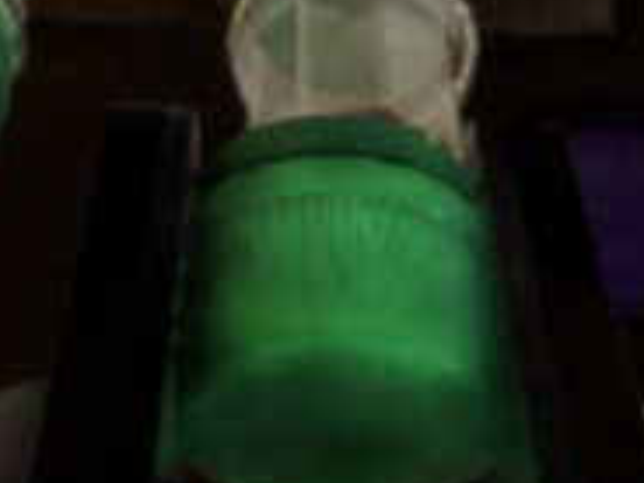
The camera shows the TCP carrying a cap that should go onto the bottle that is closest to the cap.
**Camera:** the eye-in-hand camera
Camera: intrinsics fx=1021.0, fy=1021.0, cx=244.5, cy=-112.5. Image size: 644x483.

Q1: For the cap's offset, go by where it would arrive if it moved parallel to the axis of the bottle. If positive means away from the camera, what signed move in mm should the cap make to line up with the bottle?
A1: +1.8 mm

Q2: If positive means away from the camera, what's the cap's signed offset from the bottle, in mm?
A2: -1.8 mm

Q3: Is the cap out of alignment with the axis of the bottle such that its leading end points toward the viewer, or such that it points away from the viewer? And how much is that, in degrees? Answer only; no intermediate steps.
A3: Toward, 5°

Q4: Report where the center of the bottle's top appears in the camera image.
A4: (358,179)

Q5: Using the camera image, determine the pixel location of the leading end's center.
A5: (331,210)

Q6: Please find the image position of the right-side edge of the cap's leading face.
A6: (478,208)

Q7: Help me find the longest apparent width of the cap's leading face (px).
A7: 292 px

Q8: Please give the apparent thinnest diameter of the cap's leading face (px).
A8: 177 px

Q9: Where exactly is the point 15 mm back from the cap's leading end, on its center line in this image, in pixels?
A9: (335,383)

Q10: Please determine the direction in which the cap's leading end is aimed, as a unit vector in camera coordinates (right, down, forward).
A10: [0.04, -0.60, 0.80]

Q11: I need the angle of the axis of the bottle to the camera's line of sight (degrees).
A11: 47°

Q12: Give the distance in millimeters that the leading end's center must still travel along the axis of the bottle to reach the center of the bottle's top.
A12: 5.0 mm

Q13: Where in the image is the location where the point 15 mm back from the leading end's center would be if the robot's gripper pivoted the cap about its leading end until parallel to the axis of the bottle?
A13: (335,373)

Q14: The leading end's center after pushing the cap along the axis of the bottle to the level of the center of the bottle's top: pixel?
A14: (329,165)

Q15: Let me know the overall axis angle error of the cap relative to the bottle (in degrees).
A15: 5°

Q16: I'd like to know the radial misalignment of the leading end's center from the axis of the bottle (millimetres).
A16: 3.0 mm
